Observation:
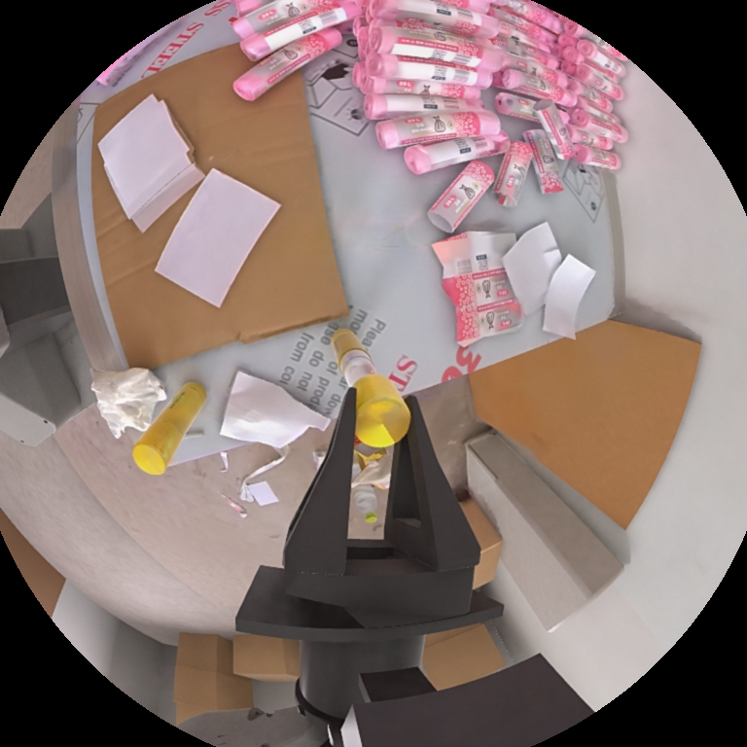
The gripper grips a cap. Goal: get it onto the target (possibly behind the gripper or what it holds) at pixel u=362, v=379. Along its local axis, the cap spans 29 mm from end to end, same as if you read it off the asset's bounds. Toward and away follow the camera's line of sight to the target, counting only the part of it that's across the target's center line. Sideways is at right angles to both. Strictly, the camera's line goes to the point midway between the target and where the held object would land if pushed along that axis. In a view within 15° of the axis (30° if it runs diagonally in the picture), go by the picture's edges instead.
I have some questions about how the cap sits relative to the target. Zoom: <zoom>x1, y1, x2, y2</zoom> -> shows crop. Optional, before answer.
<zoom>290, 330, 410, 450</zoom>
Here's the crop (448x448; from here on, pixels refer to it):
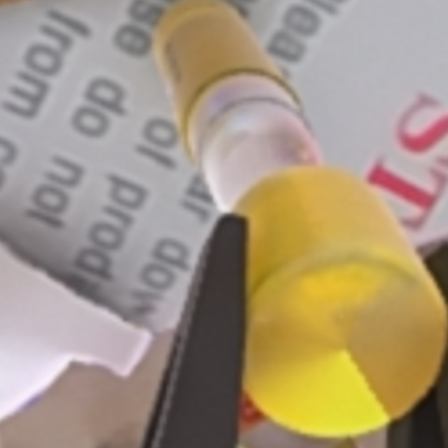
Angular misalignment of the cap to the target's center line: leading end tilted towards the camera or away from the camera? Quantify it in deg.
Away, 4.2°
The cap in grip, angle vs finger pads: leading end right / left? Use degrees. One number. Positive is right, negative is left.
-0.3
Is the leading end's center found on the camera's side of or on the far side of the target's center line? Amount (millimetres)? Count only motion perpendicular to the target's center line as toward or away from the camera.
Camera's side, 4 mm
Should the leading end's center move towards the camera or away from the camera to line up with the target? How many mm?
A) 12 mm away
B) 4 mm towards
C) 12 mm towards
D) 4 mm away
D
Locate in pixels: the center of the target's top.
(271, 183)
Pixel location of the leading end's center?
(308, 250)
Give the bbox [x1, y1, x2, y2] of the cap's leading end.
[218, 165, 397, 330]
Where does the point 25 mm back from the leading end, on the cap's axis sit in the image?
(339, 333)
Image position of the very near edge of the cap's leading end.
(270, 174)
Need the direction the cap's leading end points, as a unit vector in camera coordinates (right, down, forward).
[-0.15, -0.32, 0.94]
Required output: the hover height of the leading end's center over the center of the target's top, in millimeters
34 mm
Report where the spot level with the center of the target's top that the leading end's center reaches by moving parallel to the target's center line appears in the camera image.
(265, 165)
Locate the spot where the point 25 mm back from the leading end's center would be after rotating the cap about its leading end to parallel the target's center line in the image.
(355, 340)
